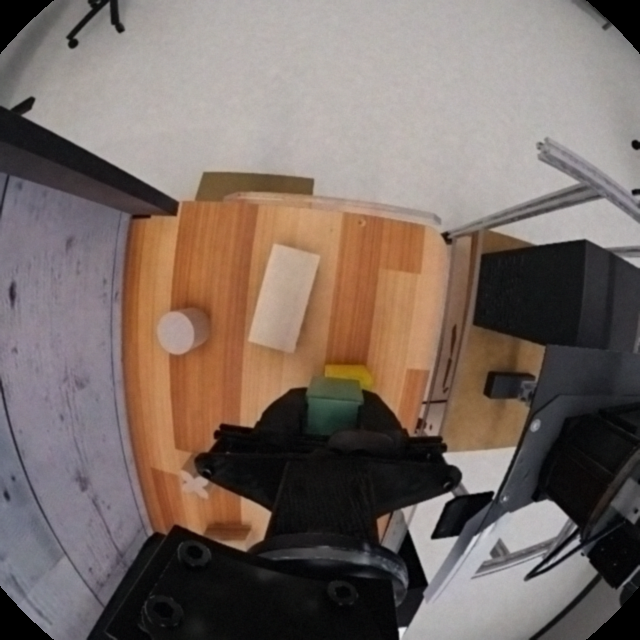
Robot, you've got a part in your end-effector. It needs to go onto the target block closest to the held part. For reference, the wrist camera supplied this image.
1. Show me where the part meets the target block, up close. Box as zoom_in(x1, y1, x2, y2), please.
zoom_in(270, 300, 430, 460)
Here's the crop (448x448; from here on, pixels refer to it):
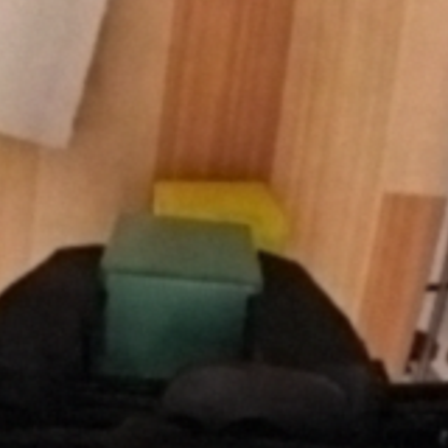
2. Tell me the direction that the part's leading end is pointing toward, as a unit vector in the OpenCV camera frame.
[0.07, -0.14, 0.99]
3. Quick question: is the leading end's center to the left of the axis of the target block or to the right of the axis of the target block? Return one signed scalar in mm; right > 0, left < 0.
-9.1
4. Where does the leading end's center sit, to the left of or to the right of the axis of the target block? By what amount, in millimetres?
Left, 9.1 mm
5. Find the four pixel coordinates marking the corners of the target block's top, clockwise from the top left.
(158, 218), (289, 218), (279, 334), (154, 334)
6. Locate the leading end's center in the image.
(177, 277)
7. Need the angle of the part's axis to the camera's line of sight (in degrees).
24°
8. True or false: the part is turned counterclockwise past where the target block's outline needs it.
False
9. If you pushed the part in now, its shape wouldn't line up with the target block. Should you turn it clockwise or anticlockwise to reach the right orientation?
Turn it anticlockwise.
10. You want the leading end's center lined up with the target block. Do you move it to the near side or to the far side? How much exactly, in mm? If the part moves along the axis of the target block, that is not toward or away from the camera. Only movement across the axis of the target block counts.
Far side, 6.8 mm
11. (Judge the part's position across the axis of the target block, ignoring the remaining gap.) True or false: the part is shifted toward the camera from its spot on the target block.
True
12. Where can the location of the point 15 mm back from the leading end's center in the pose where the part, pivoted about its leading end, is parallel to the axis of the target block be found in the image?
(181, 308)
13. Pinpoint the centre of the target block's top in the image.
(220, 278)
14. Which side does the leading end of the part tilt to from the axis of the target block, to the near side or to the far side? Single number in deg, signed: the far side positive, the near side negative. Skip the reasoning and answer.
0
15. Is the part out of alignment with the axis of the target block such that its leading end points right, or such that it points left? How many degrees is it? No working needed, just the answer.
Right, 5°
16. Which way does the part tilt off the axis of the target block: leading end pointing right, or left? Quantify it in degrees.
Right, 5°
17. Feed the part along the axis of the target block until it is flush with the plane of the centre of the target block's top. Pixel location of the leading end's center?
(174, 260)
